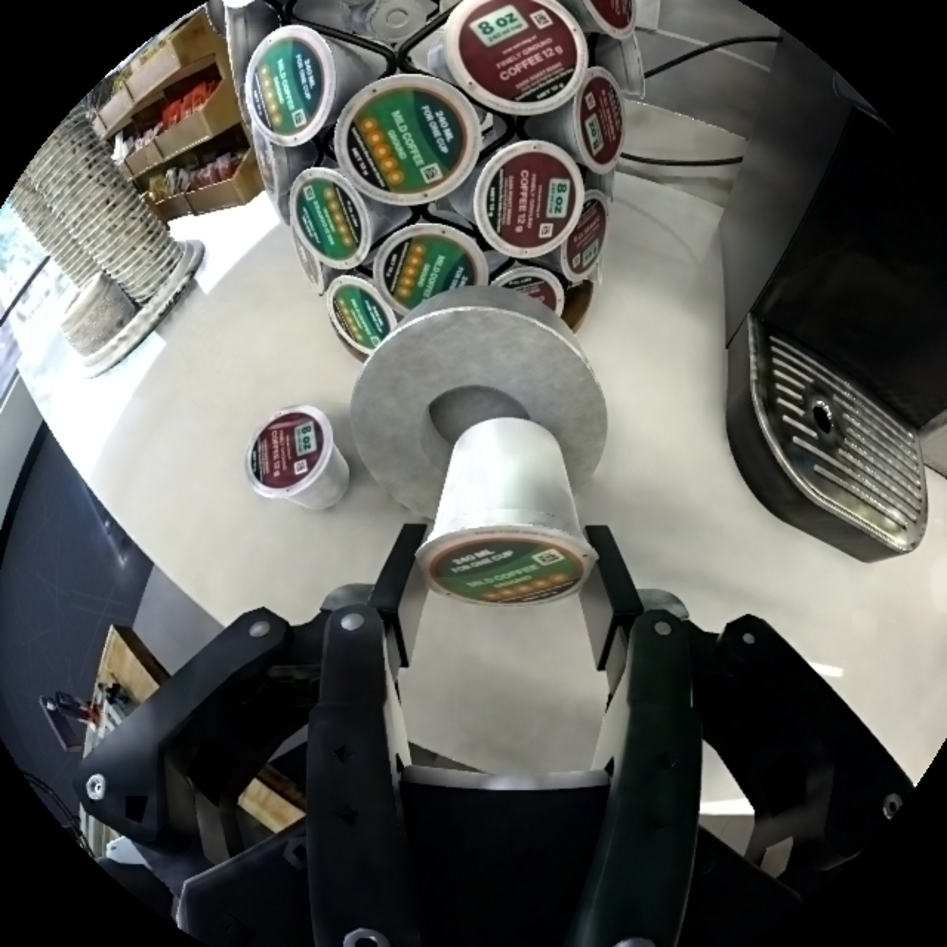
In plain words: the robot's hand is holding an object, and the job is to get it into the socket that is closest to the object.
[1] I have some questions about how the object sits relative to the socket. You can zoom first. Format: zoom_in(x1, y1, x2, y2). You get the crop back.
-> zoom_in(350, 310, 650, 610)
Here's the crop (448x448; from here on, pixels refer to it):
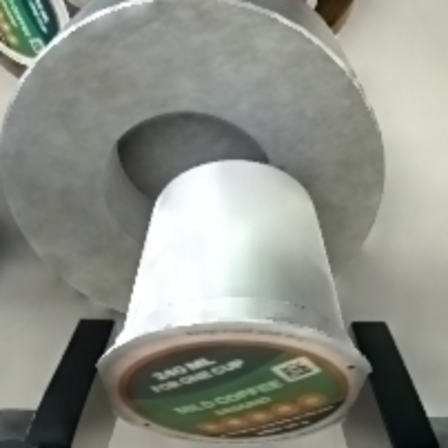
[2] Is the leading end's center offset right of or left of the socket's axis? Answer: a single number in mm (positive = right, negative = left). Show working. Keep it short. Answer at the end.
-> Leading end at (234, 215), socket at (188, 191)
Gap along the axis ≈ 8.5 mm
Pushed straight in, it lands at (234, 194)
Its miss has a component of 46.7 px right
Scale that way ≈ 4.22 px/mm
Offset = 46.7 / 4.22 = 11.1 mm
Answer: 11.1
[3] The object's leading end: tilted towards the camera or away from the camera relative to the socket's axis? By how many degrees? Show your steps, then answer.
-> Leading end at (234, 215)
30 mm back along its center line: (234, 329)
If it were straight, that would be at (232, 310)
The difference has a component of 21.2 px away from the camera
At about 3.7 px/mm, that's 21.2 / 3.7 = 5.7 mm
Its rear end leans asin(5.7 / 30) = 11° that way, so its leading end points towards the camera
Answer: Towards, 11°
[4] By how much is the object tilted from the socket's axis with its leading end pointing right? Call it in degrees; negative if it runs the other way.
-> -2
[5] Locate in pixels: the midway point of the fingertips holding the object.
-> (233, 358)
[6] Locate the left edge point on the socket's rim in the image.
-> (101, 185)
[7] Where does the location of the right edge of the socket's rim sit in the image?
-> (275, 197)
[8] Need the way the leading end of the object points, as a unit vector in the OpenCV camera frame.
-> [0.06, -0.76, 0.65]
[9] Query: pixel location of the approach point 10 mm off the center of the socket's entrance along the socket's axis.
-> (184, 215)
